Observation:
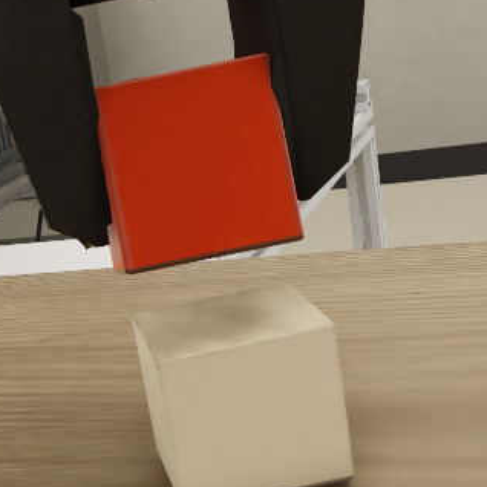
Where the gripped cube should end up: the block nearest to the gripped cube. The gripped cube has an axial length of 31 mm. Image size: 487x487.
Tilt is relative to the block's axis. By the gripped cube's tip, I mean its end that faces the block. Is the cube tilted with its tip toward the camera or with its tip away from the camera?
It's tilted 14° with its tip toward the camera.
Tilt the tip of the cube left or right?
Left
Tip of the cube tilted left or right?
Right
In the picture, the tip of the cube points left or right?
right
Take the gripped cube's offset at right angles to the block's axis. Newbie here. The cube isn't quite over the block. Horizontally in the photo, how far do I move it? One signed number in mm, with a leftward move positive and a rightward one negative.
-2.2 mm
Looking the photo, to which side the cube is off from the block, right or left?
Left
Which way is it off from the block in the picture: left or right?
Left
